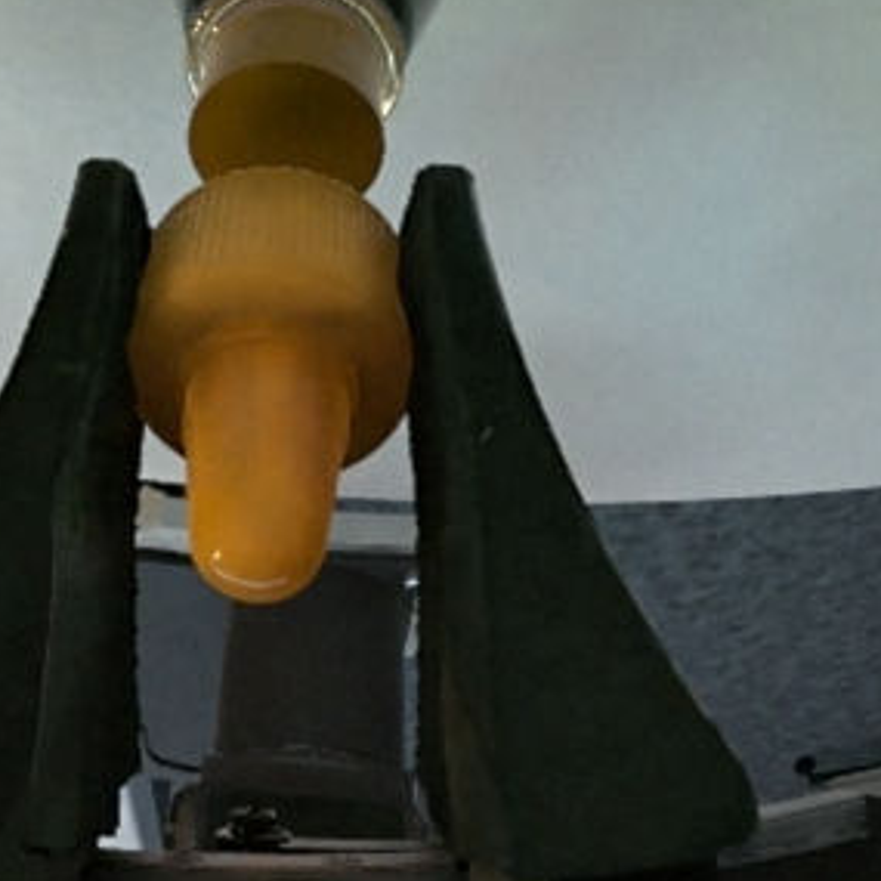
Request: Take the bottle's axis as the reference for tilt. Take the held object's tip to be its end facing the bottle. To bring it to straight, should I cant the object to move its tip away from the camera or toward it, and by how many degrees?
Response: Tip toward the camera, 9.5°
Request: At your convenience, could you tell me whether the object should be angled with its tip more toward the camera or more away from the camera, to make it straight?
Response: Toward
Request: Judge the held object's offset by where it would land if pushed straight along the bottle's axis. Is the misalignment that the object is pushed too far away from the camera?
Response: Yes
